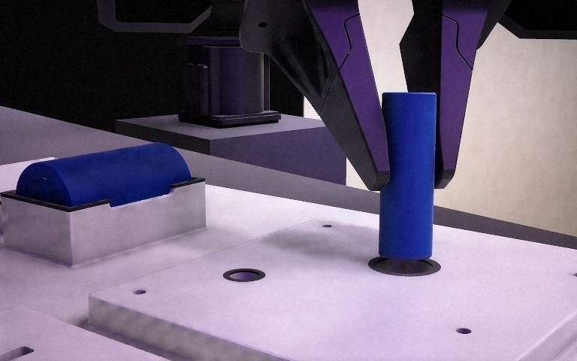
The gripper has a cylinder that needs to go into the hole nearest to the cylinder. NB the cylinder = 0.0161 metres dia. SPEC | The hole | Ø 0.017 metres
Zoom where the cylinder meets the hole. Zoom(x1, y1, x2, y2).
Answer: zoom(307, 70, 577, 340)
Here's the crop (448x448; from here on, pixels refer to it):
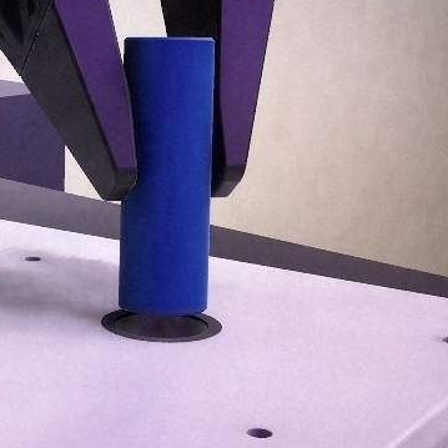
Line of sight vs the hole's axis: 72.8 degrees
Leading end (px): (162, 308)
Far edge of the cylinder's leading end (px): (162, 300)
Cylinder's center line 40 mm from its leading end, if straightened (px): (170, 90)
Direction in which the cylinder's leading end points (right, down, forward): [-0.01, 1.00, 0.09]
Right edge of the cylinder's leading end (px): (207, 309)
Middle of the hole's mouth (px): (161, 323)
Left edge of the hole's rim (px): (113, 321)

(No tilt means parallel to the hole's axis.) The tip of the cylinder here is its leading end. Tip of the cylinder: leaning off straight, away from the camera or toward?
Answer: Toward

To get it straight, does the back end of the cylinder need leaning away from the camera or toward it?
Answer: Toward the camera

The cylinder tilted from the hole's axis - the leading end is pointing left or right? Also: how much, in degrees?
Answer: Right, 0.6 degrees

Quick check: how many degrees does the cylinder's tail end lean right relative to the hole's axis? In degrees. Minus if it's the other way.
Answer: -0.6
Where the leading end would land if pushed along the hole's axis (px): (162, 324)
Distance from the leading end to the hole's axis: 0.5 mm
